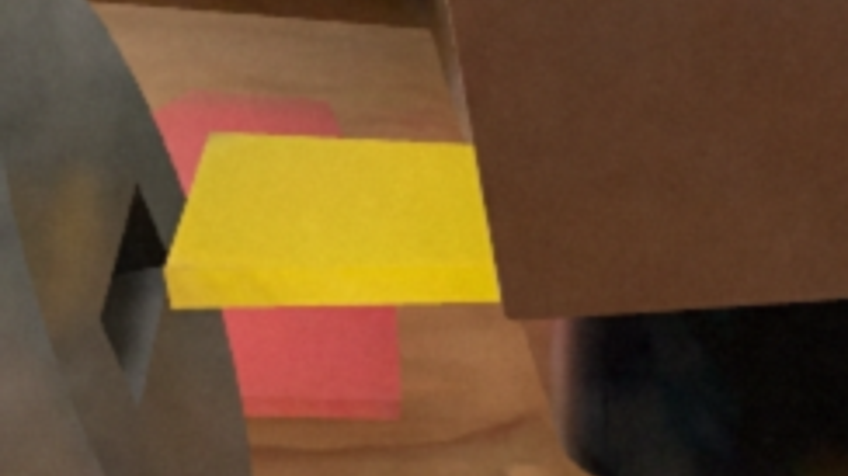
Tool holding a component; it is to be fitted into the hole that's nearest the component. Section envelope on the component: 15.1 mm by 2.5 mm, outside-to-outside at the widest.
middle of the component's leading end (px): (190, 216)
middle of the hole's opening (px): (138, 290)
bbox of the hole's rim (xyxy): [99, 181, 171, 408]
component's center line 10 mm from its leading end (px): (373, 219)
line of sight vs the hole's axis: 76°
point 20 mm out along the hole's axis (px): (485, 220)
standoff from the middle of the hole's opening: 4.3 mm
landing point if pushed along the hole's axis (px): (113, 232)
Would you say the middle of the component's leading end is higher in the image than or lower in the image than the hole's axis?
higher
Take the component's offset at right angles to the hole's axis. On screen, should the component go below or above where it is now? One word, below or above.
below
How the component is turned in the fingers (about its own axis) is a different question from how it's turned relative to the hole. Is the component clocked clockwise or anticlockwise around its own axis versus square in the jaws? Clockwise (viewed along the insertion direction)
anticlockwise
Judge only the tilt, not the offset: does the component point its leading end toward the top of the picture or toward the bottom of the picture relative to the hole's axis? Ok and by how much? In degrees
up, 13°
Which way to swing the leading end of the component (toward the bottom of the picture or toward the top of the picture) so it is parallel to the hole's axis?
down
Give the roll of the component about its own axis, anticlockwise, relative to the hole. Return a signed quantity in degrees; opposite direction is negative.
7
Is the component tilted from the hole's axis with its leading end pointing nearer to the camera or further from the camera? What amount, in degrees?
0°
